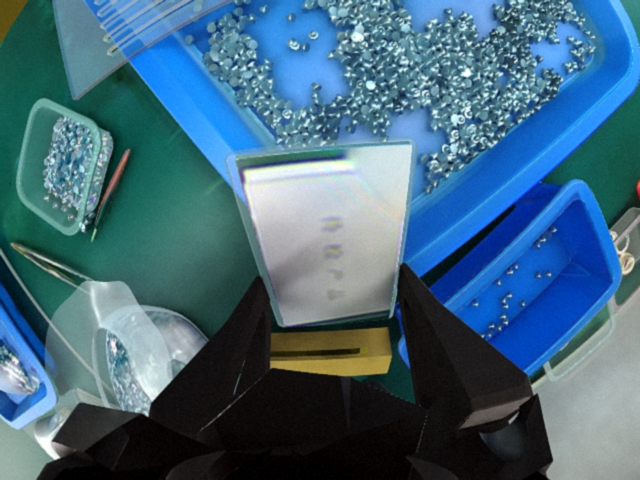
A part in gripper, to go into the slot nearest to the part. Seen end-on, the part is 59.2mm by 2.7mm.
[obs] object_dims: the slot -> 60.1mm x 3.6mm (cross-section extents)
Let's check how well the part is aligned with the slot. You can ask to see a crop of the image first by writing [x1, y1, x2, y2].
[140, 80, 500, 440]
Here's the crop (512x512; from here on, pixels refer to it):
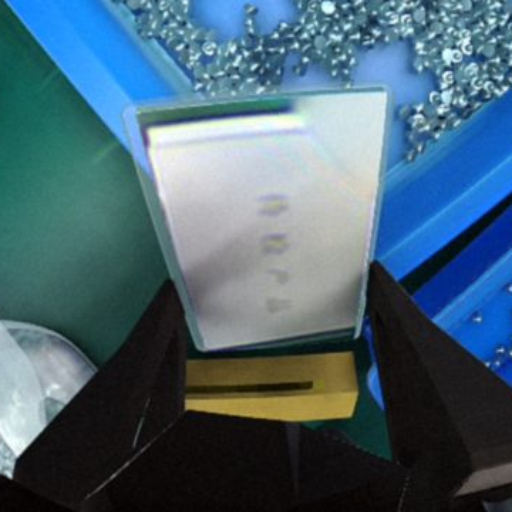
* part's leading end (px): (278, 345)
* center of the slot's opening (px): (239, 388)
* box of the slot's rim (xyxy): [168, 381, 313, 393]
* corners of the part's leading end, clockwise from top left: (198, 347), (357, 334), (358, 340), (198, 353)
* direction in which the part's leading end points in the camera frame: [0.08, 0.70, 0.71]
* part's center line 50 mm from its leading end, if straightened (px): (270, 257)
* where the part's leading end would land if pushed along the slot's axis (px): (281, 377)
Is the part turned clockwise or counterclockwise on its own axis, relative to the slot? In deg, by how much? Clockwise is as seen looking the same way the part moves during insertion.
counterclockwise, 1.8 degrees
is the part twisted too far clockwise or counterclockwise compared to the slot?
counterclockwise
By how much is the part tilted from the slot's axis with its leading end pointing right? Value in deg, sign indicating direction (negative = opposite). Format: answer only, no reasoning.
-0.5
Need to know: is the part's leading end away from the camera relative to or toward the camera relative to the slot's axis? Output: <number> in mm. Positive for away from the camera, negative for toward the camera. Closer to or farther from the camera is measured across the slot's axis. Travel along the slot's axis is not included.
1.8
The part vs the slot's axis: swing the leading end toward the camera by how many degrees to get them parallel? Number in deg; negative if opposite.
-1.4
